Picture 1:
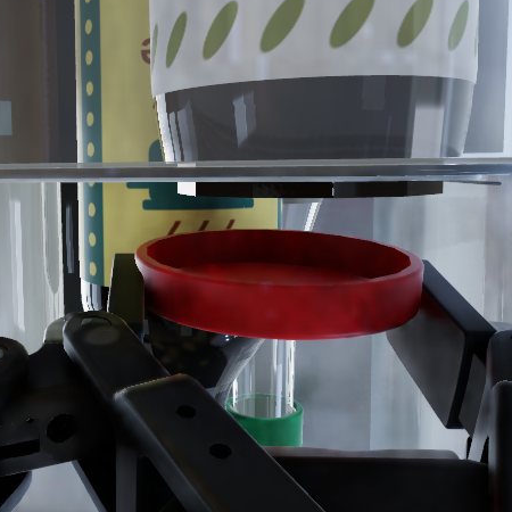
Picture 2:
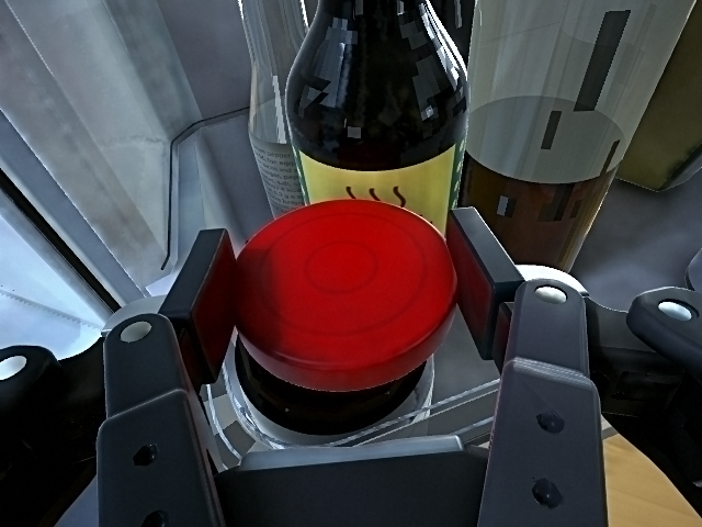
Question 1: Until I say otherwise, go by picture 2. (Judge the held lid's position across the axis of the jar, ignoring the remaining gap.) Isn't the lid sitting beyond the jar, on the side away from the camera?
Yes
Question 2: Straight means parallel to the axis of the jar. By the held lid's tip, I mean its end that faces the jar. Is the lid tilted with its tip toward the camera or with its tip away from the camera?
It's tilted 4° with its tip toward the camera.
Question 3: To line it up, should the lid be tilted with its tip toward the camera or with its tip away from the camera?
Tilt it 4° with its tip away from the camera.
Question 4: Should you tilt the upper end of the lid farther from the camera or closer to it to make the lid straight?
closer
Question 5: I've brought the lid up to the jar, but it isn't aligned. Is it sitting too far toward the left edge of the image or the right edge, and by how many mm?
The right edge, 7 mm
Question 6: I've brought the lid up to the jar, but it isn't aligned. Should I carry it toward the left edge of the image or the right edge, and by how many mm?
The left edge, 7 mm
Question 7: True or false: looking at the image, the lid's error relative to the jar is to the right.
True
